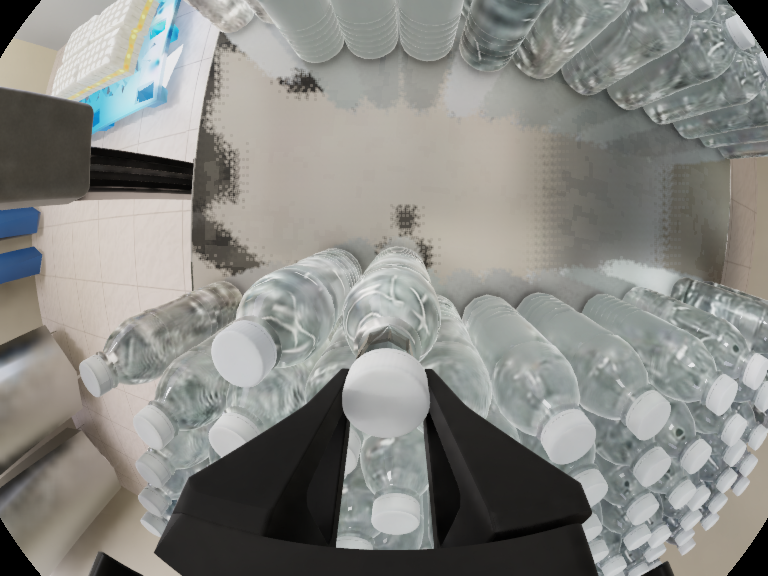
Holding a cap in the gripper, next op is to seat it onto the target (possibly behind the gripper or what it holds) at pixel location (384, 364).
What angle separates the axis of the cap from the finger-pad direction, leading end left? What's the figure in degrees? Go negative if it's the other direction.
-2
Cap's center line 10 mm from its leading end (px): [385, 399]
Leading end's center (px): [387, 383]
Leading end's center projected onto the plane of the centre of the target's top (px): [389, 365]
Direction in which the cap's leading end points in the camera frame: [0.05, -0.23, 0.97]
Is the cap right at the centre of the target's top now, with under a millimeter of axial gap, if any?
No
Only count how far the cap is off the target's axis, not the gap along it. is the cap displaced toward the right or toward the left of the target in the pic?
toward the right
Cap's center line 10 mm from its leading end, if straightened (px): [385, 399]
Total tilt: 1°
